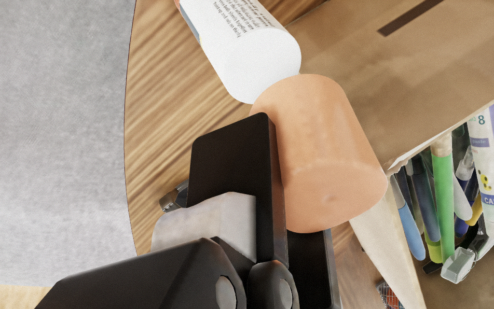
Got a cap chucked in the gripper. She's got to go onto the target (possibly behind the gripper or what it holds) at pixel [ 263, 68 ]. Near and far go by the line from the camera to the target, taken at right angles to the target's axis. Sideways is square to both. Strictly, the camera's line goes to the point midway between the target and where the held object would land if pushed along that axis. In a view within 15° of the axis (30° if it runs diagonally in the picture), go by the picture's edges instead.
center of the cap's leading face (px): [297, 114]
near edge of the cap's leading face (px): [273, 83]
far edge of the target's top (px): [282, 94]
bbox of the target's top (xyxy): [222, 29, 301, 104]
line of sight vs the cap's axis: 43.8°
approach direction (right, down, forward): [-0.34, -0.61, 0.72]
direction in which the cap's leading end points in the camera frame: [-0.17, -0.71, 0.68]
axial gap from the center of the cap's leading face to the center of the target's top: 26.9 mm
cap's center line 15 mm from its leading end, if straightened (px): [322, 147]
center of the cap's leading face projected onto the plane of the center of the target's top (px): [262, 68]
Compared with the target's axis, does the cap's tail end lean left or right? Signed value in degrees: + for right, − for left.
-11.5
